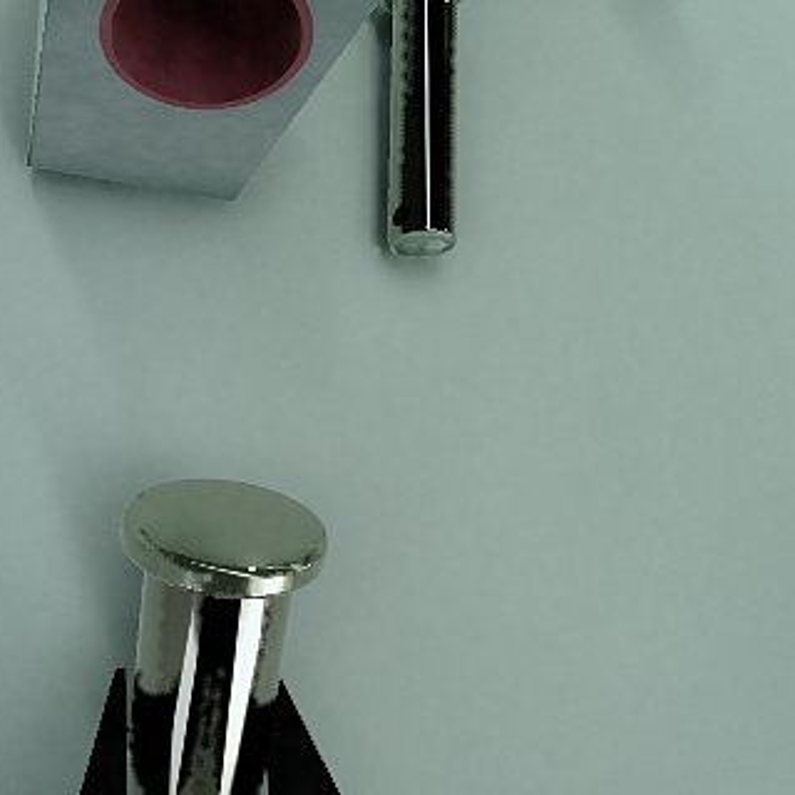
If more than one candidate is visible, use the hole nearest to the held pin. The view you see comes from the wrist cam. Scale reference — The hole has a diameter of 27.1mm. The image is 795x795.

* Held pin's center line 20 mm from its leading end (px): [209, 650]
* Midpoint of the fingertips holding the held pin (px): [196, 680]
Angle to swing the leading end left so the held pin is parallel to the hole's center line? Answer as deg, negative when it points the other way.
6
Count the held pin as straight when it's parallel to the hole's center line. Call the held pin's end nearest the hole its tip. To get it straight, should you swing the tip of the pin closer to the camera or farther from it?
farther
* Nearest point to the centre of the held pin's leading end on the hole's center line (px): [201, 514]
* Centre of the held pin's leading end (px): [226, 516]
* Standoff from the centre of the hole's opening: 66.3 mm
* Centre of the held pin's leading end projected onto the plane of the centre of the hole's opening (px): [227, 64]
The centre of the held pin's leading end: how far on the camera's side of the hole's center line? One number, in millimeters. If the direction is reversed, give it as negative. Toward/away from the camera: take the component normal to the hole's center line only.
-4.6
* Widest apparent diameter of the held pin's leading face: 210 px
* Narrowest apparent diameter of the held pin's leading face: 91 px
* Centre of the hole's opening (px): [206, 42]
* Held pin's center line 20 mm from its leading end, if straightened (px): [225, 683]
